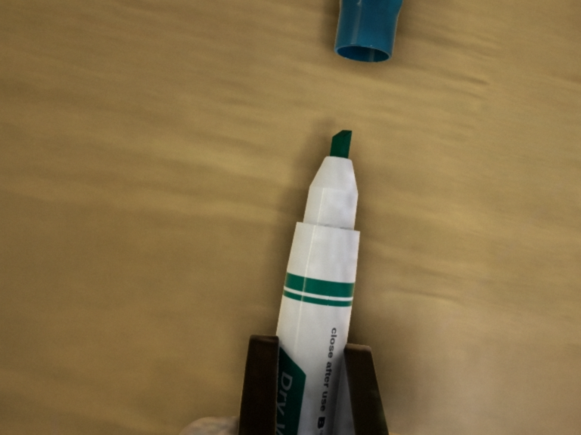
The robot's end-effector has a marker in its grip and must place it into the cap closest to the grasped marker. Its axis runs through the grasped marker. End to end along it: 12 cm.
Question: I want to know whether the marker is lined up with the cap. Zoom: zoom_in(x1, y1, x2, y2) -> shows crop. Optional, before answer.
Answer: zoom_in(230, 0, 520, 290)
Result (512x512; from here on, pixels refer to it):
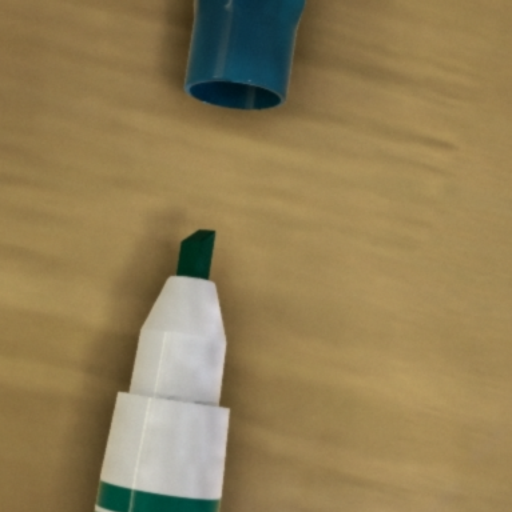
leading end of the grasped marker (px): (202, 227)
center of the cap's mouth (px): (234, 95)
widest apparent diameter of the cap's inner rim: 92 px
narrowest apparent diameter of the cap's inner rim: 26 px
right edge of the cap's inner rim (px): (280, 101)
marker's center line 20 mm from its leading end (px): (181, 368)
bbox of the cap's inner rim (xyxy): [189, 81, 280, 108]
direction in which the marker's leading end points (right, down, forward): [0.15, -0.99, 0.00]
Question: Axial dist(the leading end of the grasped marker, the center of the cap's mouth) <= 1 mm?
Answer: no
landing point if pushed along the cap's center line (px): (223, 89)
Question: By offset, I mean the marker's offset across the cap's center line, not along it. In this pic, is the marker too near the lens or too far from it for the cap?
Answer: Too near
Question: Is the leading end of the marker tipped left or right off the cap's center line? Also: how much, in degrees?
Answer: 0°
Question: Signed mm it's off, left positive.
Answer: 1.7 mm
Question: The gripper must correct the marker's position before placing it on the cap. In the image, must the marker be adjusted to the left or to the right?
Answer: To the right
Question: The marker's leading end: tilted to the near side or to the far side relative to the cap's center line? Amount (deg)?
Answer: 1° to the far side
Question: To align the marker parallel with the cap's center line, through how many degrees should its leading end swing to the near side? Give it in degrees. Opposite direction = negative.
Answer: 1
